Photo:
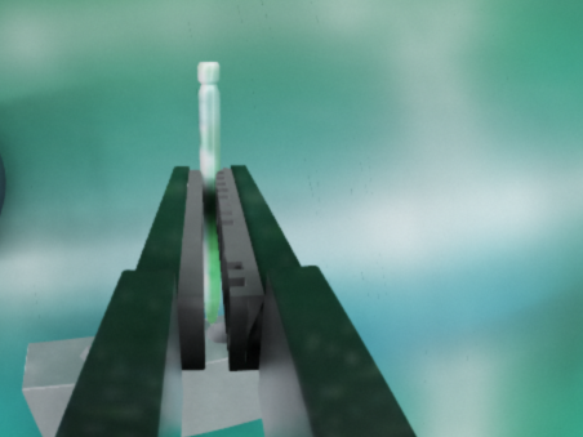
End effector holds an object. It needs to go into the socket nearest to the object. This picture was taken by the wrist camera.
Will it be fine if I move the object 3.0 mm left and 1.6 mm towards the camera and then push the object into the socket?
Not yet. That move goes the wrong way. Shift the object 3.0 mm right and 1.6 mm towards the camera. Then push it straight in.
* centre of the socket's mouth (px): (223, 332)
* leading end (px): (211, 326)
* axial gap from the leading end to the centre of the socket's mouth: 0.9 mm
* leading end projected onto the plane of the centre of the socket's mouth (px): (212, 329)
